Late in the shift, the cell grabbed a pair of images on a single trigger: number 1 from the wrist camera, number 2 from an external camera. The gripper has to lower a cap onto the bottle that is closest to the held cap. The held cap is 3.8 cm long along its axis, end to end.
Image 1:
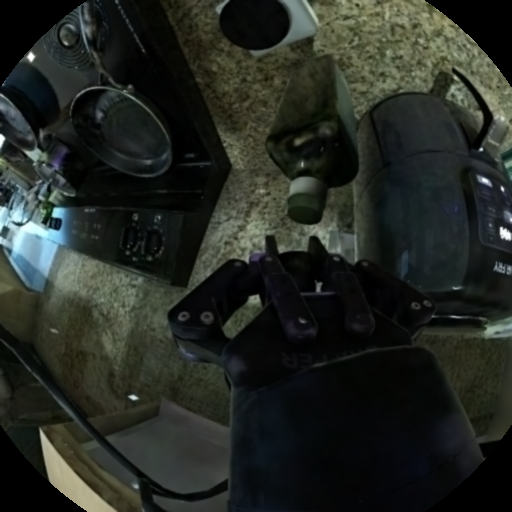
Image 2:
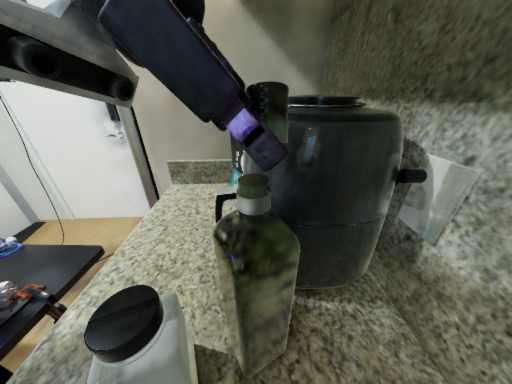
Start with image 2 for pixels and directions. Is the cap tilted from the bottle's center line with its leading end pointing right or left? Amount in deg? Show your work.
Leading end at (267, 143)
30 mm back along its center line: (267, 100)
If it were straight, that would be at (268, 99)
The difference has a component of 1.0 px left
At about 1.42 px/mm, that's 1.0 / 1.42 = 0.7 mm
Its rear end leans asin(0.7 / 30) = 1° that way, so its leading end points right
So: Right, 1 degree

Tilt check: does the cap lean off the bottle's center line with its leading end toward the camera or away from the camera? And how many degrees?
Toward, 14 degrees

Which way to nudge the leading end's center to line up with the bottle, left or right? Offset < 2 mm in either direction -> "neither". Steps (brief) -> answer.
Leading end at (267, 143), bottle at (253, 179)
Gap along the axis ≈ 31.5 mm
Pushed straight on, it lands at (266, 180)
Its miss has a component of 13.2 px right
Scale that way ≈ 1.17 px/mm
Offset = 13.2 / 1.17 = 11.3 mm
So: Left

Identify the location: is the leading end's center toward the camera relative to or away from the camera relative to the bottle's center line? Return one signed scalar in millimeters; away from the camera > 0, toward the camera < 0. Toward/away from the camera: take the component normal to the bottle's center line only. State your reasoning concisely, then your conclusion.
Image 2: leading end at (267, 143), bottle at (253, 179)
Image 1: leading end at (293, 258), bottle at (304, 216)
Let g be the gap along the axis, d the offset away from image 2's camera, and s the offset to the right in image 2
s ≈ 11.2 mm
In image 2 it looks 27.4 mm out along the axis: 0.91 g + 0.42 d - 0.02 s = 27.4
In image 1 it looks -2.2 mm across the axis (right is positive): 1.0 d + 0.02 s = -2.2
Solving: g = 31.5 mm, d = -2.4 mm
So: -2.4
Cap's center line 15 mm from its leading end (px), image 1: (294, 277)
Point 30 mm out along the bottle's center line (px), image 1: (297, 252)
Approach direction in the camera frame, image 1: [0.25, -0.92, 0.30]
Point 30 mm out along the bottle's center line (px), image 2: (253, 144)
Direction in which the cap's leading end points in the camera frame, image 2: [0.02, 0.97, 0.24]
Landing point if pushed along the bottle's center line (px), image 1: (300, 222)

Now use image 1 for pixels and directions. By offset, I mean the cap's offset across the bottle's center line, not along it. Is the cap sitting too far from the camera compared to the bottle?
Yes

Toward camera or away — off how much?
11.3 mm away from the camera.
